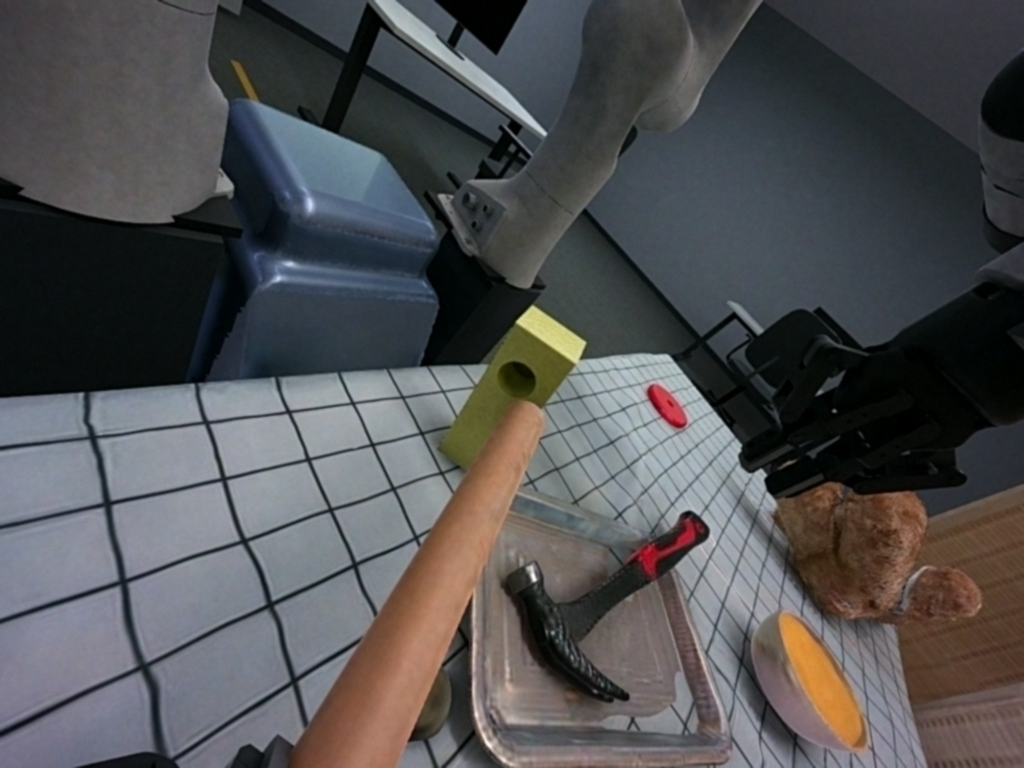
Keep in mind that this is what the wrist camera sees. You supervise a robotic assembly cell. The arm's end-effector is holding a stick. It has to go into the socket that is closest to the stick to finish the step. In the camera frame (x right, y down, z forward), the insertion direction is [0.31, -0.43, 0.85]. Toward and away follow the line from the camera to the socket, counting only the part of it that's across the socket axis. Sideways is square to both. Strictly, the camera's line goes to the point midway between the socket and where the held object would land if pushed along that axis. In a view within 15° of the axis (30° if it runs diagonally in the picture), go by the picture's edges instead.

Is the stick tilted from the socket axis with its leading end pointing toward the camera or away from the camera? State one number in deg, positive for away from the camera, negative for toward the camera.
-1

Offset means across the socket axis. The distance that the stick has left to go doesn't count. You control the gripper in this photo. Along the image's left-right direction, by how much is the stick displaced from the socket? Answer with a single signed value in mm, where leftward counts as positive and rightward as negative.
-19.1 mm

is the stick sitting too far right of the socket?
yes

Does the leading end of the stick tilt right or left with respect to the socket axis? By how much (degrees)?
left, 1°

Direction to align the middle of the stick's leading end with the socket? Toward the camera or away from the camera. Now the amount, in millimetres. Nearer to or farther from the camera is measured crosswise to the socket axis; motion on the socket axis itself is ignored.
toward, 4.4 mm

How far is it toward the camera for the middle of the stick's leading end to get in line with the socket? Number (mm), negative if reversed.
4.4
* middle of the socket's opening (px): (516, 380)
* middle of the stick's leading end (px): (525, 418)
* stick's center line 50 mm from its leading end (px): (500, 465)
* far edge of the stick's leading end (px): (516, 431)
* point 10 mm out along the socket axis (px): (511, 386)
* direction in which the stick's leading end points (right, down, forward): [0.30, -0.45, 0.84]
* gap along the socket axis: 27.3 mm
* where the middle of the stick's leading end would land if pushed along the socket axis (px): (536, 398)
